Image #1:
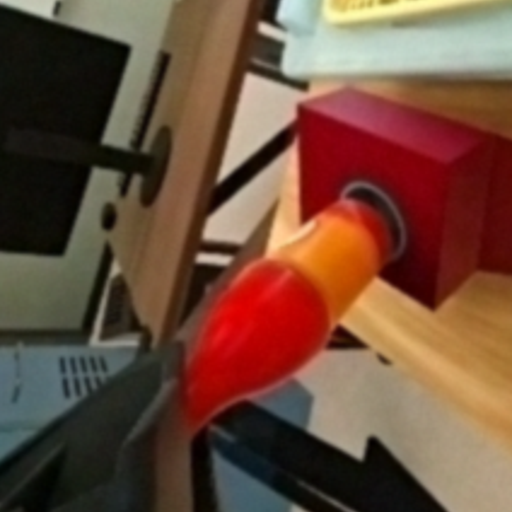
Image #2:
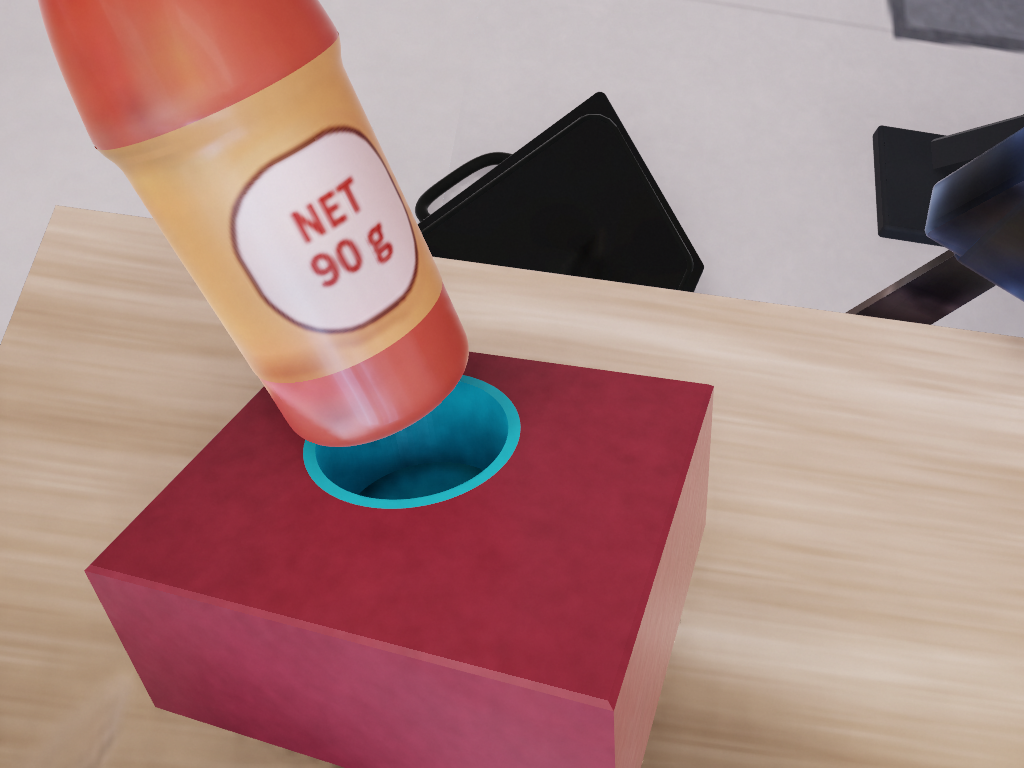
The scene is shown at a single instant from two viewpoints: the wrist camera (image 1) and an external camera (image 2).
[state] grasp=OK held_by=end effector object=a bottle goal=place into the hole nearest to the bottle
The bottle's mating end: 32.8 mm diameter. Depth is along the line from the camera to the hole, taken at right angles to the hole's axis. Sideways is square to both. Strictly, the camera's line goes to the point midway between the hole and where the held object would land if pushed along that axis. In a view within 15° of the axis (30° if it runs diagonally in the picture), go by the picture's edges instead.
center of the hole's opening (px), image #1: (370, 222)
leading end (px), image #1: (359, 231)
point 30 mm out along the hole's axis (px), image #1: (319, 255)
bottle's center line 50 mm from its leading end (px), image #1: (288, 303)
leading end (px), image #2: (386, 392)
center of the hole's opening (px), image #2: (412, 433)
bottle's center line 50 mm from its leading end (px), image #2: (231, 109)
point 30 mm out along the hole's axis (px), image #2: (383, 281)
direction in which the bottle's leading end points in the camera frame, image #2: [0.35, 0.77, 0.53]
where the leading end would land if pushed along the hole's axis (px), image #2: (395, 437)
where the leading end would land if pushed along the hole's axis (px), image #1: (374, 222)
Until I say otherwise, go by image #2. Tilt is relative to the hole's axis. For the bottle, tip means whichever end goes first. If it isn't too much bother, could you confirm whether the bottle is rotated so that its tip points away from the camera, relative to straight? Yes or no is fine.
No
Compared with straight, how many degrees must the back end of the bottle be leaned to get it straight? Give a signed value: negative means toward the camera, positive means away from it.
-4°
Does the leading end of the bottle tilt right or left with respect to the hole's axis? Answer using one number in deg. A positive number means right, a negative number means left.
15
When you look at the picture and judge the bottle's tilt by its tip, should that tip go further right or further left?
The tip should go further left.
